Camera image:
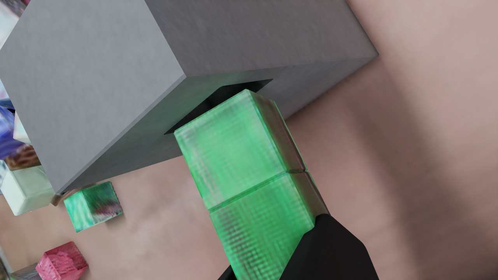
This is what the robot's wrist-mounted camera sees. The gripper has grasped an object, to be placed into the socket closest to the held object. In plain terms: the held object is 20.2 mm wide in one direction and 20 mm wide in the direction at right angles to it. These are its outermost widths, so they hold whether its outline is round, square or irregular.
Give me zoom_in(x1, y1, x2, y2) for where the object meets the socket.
zoom_in(100, 0, 380, 280)
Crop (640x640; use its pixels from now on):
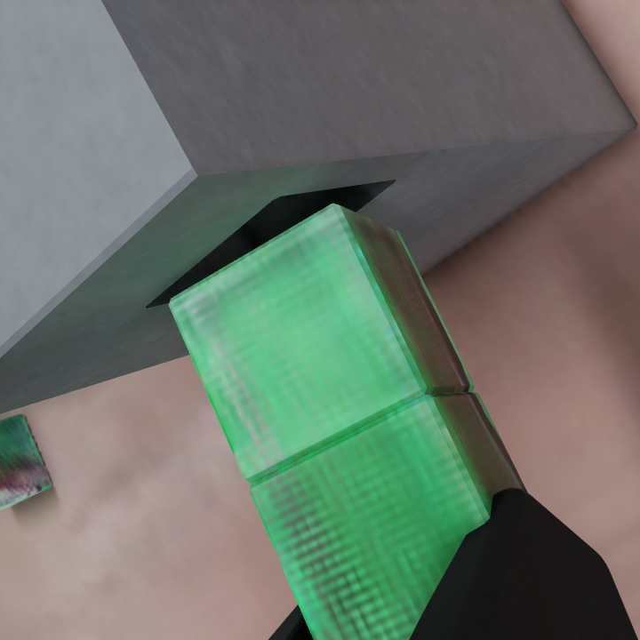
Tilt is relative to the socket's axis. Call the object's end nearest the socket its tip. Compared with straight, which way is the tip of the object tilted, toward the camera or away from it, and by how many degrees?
Away from the camera, 4°
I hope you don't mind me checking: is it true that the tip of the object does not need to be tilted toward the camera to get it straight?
No
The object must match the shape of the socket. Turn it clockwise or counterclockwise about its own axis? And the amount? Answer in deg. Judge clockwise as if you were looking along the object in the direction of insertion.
19 degrees counterclockwise
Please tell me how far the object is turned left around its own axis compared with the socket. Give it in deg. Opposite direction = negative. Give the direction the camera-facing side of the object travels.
-19
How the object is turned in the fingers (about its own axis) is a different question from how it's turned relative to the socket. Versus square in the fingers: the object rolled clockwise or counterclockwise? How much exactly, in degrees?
18 degrees clockwise
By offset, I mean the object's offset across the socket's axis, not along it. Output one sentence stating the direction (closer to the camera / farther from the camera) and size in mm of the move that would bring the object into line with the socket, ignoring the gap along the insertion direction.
Move it 0.9 mm farther from the camera.
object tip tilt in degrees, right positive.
4
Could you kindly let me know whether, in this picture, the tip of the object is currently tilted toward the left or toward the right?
The tip is tilted toward the right.
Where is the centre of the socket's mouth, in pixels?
[273, 242]
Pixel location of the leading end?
[288, 262]
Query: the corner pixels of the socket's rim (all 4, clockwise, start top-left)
[142, 309], [276, 196], [399, 179], [271, 277]
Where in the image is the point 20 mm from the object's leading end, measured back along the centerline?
[368, 434]
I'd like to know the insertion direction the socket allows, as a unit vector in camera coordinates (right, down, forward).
[-0.48, -0.87, 0.14]
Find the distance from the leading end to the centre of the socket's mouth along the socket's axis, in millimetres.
2.8
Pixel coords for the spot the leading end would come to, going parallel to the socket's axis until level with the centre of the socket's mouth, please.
[275, 239]
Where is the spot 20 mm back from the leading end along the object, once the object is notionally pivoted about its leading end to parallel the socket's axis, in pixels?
[380, 429]
